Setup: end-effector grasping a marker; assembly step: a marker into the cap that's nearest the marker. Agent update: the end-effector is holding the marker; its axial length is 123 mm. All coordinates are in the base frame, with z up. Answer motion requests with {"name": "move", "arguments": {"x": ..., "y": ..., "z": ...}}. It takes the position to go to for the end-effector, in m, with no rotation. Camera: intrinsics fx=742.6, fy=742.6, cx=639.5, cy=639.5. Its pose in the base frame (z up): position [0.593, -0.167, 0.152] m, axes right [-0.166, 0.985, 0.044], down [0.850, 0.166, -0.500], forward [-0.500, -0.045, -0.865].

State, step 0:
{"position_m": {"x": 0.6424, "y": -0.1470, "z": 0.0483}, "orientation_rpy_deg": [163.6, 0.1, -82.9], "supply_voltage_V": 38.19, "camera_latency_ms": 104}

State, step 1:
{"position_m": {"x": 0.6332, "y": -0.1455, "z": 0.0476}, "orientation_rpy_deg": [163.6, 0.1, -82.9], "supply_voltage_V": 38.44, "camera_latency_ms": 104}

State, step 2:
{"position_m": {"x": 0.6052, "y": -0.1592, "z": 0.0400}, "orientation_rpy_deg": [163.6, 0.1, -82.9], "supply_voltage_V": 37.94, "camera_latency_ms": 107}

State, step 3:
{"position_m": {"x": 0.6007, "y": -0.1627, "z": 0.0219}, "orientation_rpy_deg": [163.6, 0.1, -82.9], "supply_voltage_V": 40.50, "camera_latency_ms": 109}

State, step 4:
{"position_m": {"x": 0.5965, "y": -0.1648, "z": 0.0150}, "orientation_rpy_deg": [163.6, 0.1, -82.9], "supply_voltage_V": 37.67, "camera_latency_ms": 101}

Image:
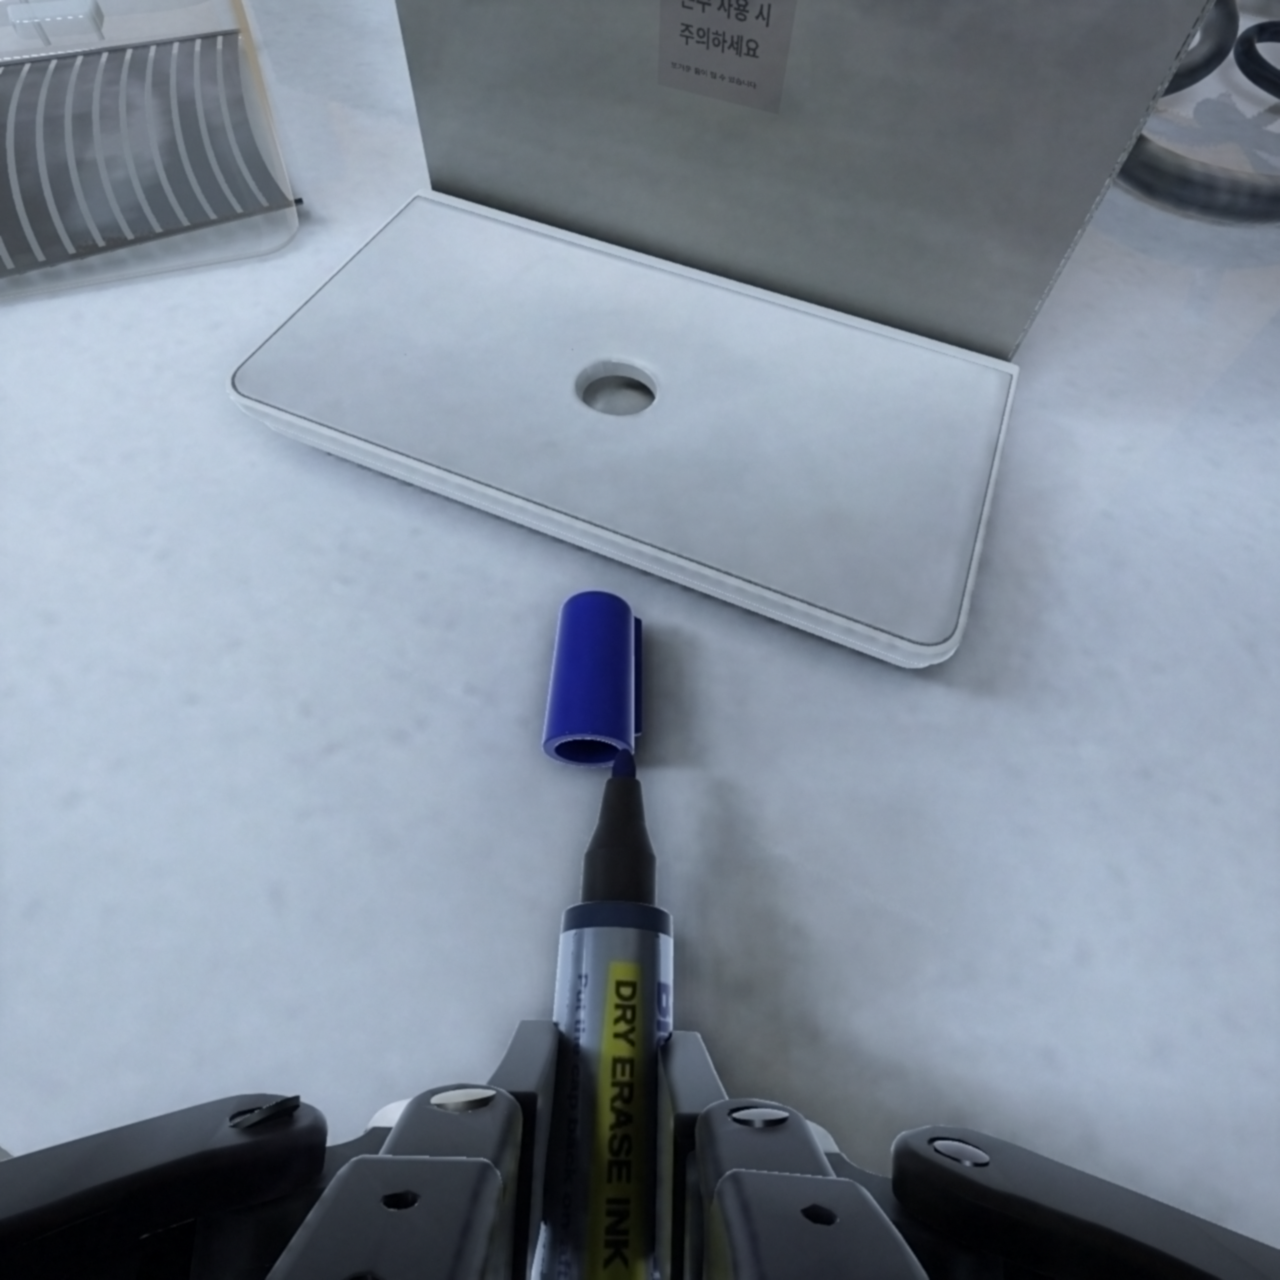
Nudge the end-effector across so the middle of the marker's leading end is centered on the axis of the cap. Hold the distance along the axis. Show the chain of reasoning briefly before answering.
Now at {"x": 0.5965, "y": -0.1648, "z": 0.0150}
Move by {"x": 0.0010, "y": -0.0073, "z": -0.0093}
x: 0.5965 + 0.0010 = 0.5975
y: -0.1648 - 0.0073 = -0.1721
z: 0.0150 - 0.0093 = 0.0057
So: {"name": "move", "arguments": {"x": 0.5975, "y": -0.1721, "z": 0.0057}}

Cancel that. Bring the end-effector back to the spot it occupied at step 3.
{"name": "move", "arguments": {"x": 0.6007, "y": -0.1627, "z": 0.0219}}

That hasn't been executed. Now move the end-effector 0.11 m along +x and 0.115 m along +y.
{"name": "move", "arguments": {"x": 0.7065, "y": -0.0498, "z": 0.0150}}
